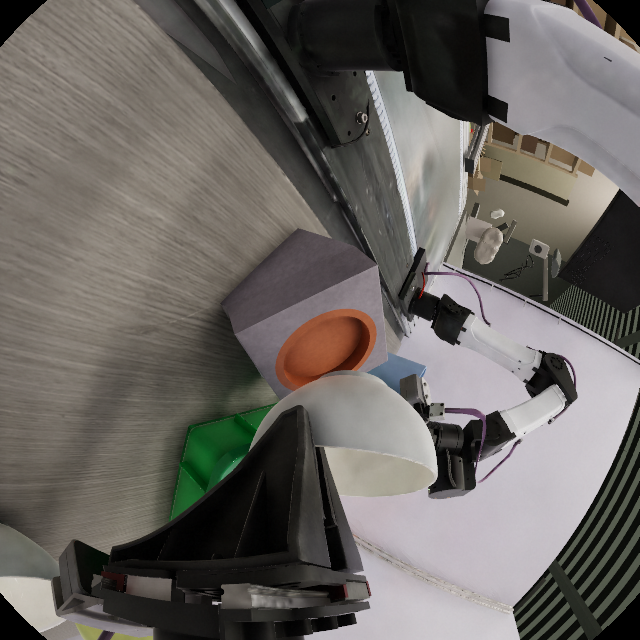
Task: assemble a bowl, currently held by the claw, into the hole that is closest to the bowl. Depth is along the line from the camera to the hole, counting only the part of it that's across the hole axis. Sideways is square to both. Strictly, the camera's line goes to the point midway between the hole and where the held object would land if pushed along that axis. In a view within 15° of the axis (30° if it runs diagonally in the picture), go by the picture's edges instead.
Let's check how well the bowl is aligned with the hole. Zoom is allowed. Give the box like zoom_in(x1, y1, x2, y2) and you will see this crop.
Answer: zoom_in(230, 250, 500, 520)
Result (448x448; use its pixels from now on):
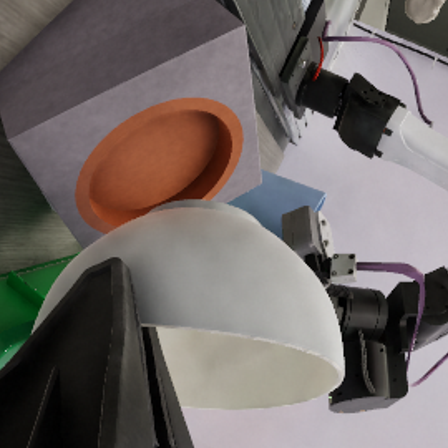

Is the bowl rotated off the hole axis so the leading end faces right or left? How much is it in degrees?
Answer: Right, 33 degrees

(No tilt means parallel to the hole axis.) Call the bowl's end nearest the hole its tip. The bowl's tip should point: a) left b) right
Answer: a

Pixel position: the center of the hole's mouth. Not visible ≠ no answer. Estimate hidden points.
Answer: (164, 174)

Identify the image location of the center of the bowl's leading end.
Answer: (202, 234)

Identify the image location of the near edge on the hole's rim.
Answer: (134, 127)

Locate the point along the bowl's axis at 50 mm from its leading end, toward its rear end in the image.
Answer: (188, 339)

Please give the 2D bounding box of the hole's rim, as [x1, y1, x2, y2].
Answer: [89, 110, 231, 228]

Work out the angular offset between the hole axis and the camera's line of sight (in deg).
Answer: 52 degrees

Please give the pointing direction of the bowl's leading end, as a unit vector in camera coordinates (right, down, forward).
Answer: [0.17, -0.70, 0.70]

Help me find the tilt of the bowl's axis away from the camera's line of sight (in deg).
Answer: 59 degrees

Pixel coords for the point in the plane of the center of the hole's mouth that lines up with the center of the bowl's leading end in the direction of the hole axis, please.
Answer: (163, 174)
